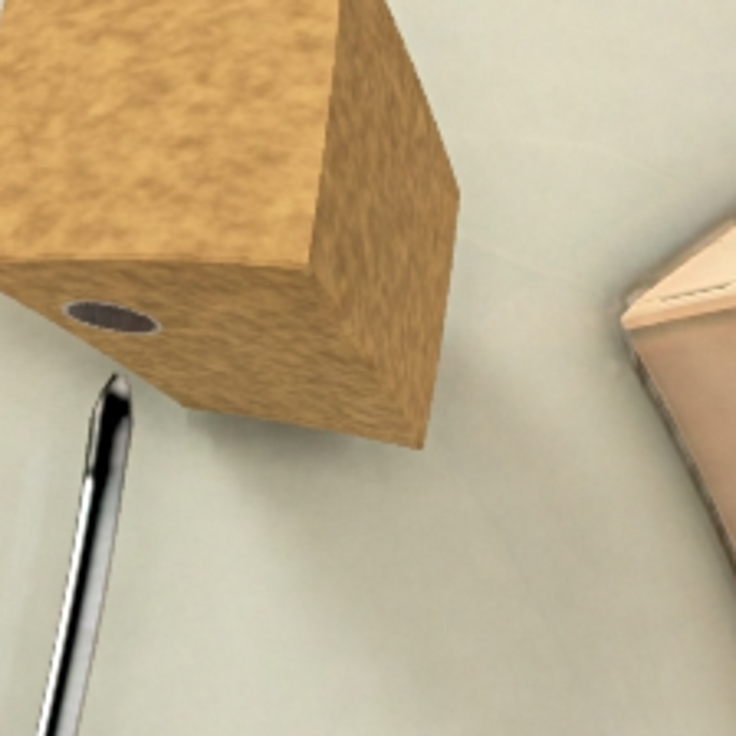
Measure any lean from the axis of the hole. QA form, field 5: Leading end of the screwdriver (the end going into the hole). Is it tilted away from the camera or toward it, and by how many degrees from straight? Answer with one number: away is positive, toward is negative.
7°
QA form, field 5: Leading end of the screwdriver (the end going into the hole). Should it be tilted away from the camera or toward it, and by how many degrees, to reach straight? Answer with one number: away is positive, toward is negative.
-7°
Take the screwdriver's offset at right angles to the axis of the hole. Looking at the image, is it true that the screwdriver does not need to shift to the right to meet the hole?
Yes
